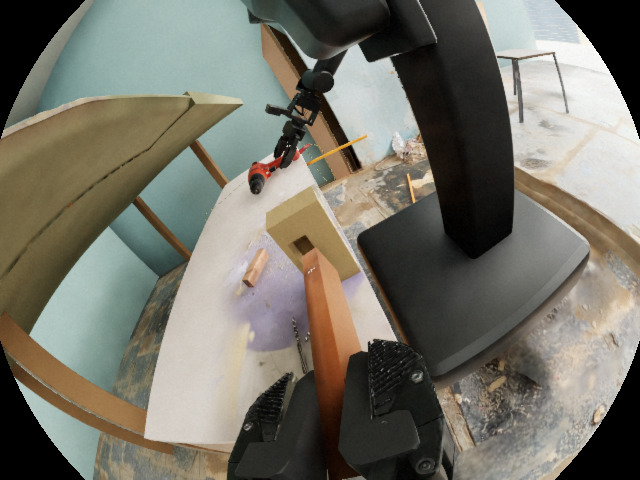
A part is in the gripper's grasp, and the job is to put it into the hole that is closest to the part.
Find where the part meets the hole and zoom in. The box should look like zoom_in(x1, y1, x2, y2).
zoom_in(220, 210, 420, 410)
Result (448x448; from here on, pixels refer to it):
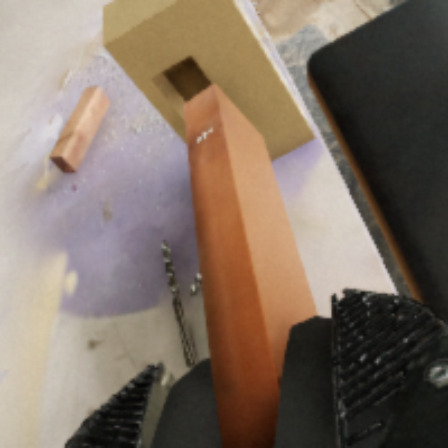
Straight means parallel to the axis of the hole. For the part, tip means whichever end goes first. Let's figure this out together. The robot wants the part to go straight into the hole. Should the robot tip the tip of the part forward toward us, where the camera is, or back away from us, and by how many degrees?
Forward toward us, 7 degrees.
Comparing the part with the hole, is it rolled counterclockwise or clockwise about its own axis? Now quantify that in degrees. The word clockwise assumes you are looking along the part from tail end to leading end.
7° counterclockwise
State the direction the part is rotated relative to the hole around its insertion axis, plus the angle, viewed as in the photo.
counterclockwise, 7°
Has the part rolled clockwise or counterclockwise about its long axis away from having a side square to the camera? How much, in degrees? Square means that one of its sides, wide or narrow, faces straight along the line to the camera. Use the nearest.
26° counterclockwise
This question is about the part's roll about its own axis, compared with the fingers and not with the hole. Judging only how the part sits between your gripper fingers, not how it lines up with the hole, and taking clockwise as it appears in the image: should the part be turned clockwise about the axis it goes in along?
Yes
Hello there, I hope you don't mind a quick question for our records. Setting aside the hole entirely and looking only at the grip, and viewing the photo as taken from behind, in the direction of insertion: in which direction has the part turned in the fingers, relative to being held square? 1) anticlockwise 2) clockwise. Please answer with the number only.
1
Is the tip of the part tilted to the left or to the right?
The tip is tilted to the right.
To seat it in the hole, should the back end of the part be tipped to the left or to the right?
right
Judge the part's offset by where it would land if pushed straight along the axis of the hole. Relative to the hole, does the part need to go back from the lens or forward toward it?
Forward toward the lens, 3 mm.
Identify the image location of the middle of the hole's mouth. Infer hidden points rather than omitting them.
(193,97)
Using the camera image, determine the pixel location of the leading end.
(224,122)
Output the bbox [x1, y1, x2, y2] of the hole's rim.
[150, 55, 234, 135]
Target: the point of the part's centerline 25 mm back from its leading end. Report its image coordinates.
(231,154)
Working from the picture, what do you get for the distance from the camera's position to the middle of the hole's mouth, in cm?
25.7 cm
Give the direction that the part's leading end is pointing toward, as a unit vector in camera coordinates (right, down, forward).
[-0.11, -0.45, 0.89]
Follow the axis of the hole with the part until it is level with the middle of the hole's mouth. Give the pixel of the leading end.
(216,96)
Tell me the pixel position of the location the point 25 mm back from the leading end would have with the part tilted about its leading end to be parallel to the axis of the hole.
(235,158)
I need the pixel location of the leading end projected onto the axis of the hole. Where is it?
(200,124)
